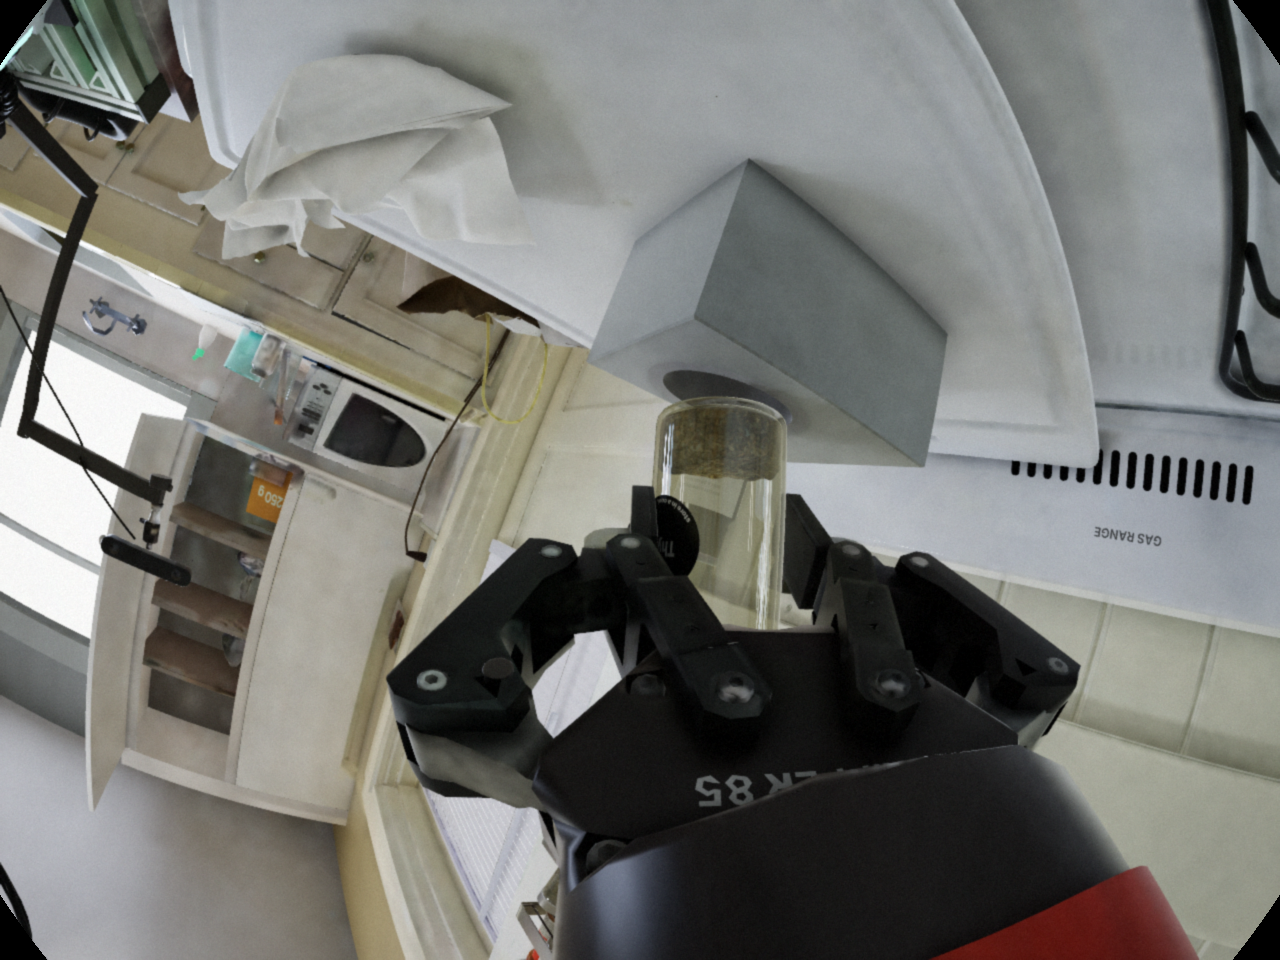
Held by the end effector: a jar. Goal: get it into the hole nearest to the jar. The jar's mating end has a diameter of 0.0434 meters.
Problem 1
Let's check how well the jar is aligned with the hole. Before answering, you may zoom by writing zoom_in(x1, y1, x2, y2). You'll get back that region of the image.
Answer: zoom_in(460, 250, 880, 670)
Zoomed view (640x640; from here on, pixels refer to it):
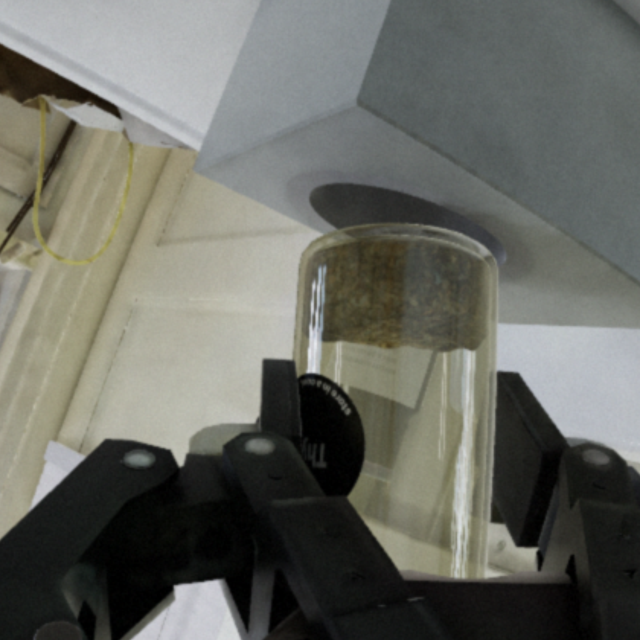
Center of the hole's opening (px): [406, 230]
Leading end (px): [399, 249]
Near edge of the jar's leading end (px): [407, 219]
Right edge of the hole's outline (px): [504, 262]
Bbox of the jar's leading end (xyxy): [308, 218, 490, 273]
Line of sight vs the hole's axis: 73°
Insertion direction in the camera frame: [0.33, -0.94, 0.11]
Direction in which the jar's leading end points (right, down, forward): [0.07, -0.98, 0.16]
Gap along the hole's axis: 6 mm
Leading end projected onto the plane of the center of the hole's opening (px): [407, 222]
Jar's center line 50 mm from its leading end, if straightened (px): [326, 469]
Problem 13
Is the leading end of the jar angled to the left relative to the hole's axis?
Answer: Yes
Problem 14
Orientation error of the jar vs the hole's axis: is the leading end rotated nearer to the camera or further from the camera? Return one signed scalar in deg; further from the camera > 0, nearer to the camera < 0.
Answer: 2
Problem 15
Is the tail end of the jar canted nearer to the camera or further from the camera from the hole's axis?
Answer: Nearer
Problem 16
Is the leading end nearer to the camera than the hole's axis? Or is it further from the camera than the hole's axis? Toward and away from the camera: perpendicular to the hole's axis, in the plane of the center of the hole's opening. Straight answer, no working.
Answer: Nearer
